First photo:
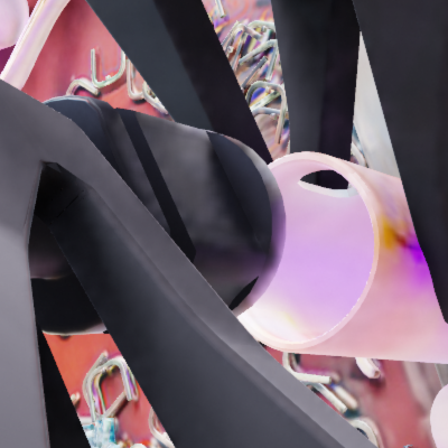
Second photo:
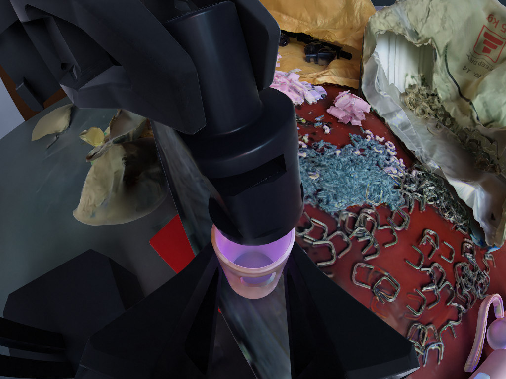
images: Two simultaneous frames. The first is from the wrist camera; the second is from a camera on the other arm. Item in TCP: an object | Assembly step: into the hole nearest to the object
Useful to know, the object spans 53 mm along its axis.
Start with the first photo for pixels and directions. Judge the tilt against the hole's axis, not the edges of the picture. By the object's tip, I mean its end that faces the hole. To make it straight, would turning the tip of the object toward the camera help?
Yes
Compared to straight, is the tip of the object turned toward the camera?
No
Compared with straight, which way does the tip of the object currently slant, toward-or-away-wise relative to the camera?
Away from the camera
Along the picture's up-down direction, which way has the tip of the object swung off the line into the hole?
Upward
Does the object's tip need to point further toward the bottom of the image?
Yes
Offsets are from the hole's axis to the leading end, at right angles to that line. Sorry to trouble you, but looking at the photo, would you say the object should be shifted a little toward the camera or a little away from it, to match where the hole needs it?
toward
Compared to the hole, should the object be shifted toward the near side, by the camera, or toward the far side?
Toward the near side, 1.6 mm.
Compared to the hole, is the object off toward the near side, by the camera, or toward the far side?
Toward the far side, 1.6 mm.
